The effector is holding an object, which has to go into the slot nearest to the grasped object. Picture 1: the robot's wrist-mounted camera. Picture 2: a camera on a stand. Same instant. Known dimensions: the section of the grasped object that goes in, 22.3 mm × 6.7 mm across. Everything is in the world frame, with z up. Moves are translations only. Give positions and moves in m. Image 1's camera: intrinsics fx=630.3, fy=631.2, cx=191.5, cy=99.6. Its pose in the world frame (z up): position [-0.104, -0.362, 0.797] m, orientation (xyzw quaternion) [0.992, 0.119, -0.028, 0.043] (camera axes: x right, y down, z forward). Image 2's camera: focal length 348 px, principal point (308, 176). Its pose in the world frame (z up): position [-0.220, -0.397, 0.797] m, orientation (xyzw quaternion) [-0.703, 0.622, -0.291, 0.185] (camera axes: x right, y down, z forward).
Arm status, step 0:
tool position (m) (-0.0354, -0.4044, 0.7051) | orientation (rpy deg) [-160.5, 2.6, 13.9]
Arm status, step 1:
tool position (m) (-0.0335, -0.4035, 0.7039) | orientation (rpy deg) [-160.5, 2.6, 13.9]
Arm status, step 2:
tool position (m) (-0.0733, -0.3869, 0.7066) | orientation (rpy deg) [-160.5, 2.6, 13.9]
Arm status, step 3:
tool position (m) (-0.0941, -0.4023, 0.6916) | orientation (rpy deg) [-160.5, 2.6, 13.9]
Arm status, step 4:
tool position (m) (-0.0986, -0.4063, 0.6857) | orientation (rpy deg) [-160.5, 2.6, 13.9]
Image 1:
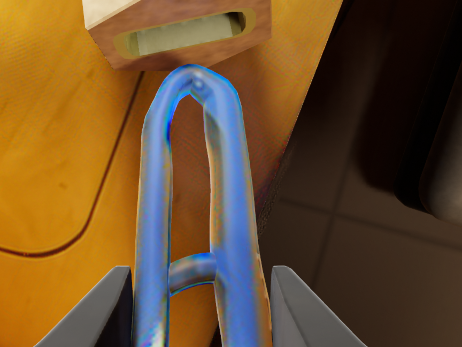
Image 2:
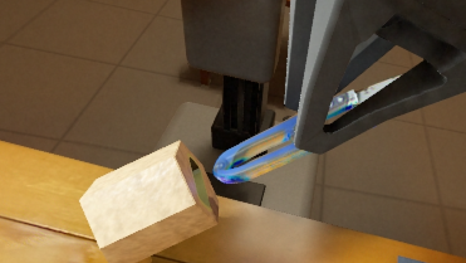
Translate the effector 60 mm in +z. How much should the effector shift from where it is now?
(0.0000, 0.0000, 0.0600)
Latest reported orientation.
[-160.5, 2.6, 13.9]
